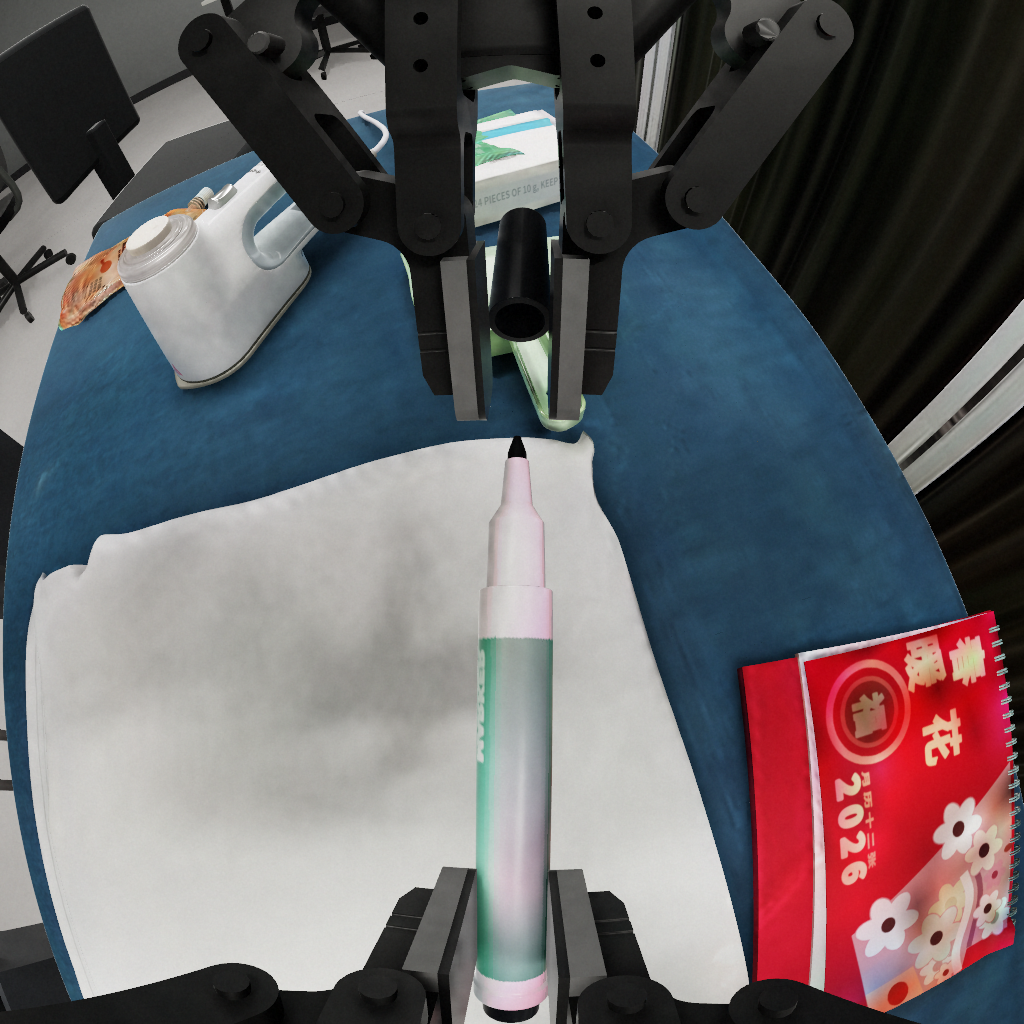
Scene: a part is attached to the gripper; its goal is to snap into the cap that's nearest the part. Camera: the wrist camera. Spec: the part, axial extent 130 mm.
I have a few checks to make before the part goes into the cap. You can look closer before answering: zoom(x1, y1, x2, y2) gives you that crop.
zoom(330, 170, 740, 580)
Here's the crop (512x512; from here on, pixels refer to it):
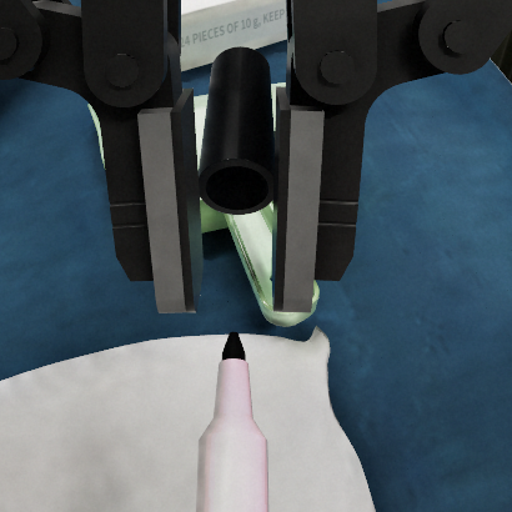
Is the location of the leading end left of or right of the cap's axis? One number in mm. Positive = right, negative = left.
0.2
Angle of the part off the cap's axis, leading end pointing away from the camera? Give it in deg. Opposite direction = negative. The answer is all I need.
-6.9
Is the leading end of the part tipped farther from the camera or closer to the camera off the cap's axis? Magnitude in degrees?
closer, 6.9°
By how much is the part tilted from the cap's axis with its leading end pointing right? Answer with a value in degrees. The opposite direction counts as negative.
-1.2
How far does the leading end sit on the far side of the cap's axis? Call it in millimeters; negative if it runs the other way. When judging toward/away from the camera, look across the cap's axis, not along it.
5.2
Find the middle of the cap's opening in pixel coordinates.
[237, 188]
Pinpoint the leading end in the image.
[233, 333]
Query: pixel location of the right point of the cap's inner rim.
[268, 189]
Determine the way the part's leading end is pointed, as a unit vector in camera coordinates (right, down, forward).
[0.01, -0.95, 0.30]
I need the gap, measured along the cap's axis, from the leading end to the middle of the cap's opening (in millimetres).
31.1 mm
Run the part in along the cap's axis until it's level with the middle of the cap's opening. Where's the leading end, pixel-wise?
[237, 206]
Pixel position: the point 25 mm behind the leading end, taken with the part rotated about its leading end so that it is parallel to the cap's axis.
[229, 465]
